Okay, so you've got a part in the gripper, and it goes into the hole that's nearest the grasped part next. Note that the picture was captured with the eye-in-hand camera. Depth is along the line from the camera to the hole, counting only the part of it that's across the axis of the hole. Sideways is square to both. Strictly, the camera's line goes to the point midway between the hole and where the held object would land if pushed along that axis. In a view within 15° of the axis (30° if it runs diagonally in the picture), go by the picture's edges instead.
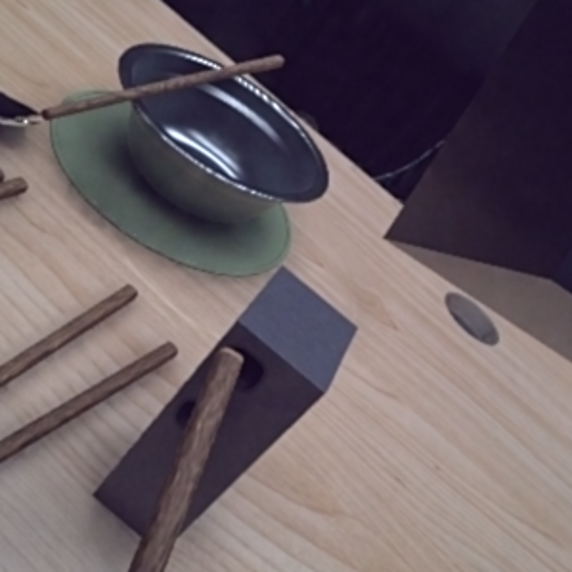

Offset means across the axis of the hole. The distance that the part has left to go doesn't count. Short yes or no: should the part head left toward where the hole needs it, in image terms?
No
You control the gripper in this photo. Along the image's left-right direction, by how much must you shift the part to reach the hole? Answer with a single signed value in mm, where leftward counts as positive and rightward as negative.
-5 mm
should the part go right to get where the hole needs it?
yes
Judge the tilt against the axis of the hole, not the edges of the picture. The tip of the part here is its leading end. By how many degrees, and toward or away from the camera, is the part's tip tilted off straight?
8 degrees, toward the camera.
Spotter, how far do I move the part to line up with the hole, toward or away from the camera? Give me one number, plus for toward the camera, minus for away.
-5 mm
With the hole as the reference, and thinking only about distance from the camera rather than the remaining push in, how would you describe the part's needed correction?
Further from the camera
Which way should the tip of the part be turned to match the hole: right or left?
Right
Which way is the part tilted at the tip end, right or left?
Left
